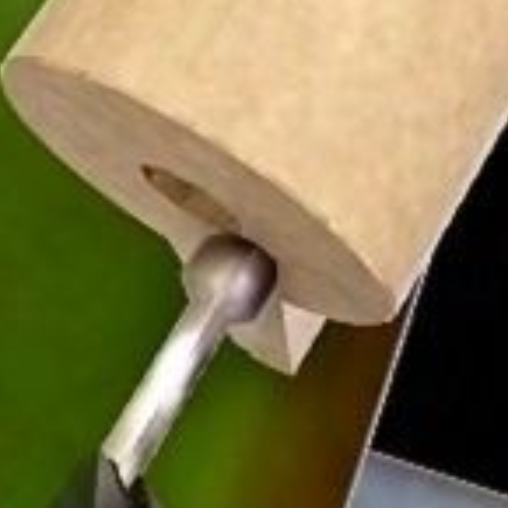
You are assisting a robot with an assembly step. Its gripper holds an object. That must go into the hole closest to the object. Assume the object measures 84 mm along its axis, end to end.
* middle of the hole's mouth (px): (191, 199)
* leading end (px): (247, 250)
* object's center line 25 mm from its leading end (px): (140, 429)
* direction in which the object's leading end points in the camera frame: [0.49, -0.78, 0.40]
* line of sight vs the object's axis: 73.4°
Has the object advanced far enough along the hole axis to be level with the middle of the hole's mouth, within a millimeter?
yes
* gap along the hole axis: 0.8 mm
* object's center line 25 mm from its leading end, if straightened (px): (137, 429)
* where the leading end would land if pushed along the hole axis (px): (250, 245)
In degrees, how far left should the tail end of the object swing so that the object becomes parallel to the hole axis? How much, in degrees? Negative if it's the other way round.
0.7
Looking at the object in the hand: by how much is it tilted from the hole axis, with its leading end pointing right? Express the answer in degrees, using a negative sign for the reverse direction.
-0.7
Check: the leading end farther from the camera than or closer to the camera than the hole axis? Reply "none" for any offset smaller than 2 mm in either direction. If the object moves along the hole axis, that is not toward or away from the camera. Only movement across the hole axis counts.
farther
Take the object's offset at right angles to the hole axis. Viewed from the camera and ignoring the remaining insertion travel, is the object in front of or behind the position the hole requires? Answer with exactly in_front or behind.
behind
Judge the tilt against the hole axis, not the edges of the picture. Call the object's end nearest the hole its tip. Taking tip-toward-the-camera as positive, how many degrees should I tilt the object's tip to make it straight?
4.0 degrees
